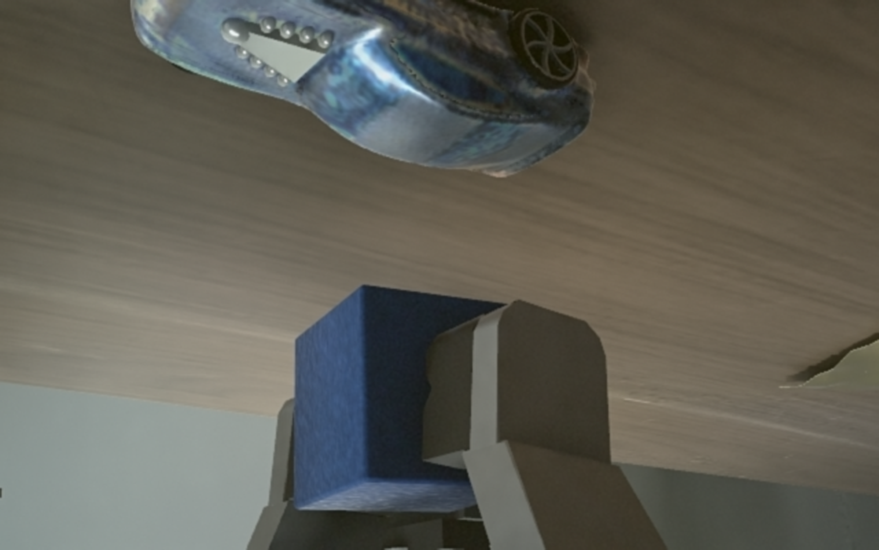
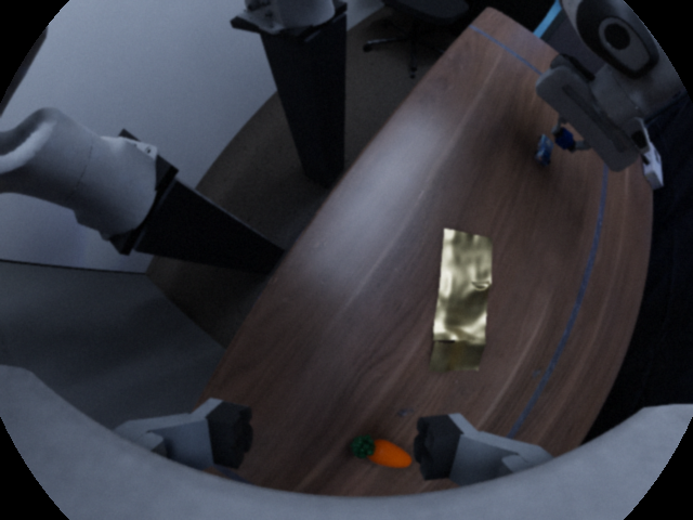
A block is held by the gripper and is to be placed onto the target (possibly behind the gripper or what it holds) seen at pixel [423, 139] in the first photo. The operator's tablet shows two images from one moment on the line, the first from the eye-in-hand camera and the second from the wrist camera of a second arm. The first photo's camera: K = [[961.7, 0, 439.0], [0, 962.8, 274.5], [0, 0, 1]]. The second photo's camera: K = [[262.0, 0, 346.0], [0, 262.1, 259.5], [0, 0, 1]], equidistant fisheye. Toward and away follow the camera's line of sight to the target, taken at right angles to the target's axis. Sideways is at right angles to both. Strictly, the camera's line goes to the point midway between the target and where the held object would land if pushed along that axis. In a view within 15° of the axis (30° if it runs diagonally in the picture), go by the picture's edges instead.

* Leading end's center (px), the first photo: (406, 321)
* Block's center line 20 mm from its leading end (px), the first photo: (411, 462)
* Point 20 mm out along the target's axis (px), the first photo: (427, 255)
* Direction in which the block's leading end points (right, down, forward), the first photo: [-0.05, -0.93, 0.35]
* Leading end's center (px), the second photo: (559, 141)
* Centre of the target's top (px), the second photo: (548, 150)
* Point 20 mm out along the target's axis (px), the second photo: (554, 145)
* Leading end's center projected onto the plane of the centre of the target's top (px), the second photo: (549, 149)
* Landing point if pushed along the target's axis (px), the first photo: (402, 125)
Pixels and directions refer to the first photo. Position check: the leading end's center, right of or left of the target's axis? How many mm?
Left, 3.2 mm
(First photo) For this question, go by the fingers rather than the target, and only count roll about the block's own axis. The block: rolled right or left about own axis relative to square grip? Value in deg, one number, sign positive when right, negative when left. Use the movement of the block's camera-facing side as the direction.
-10
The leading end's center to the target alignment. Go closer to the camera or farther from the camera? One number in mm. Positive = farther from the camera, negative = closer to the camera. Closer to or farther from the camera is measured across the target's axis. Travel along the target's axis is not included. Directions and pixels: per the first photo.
4.5
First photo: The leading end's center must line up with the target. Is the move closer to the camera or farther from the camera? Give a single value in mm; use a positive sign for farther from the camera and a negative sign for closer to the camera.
4.5
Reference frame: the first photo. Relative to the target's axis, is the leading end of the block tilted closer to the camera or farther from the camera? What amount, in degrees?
Closer, 1°
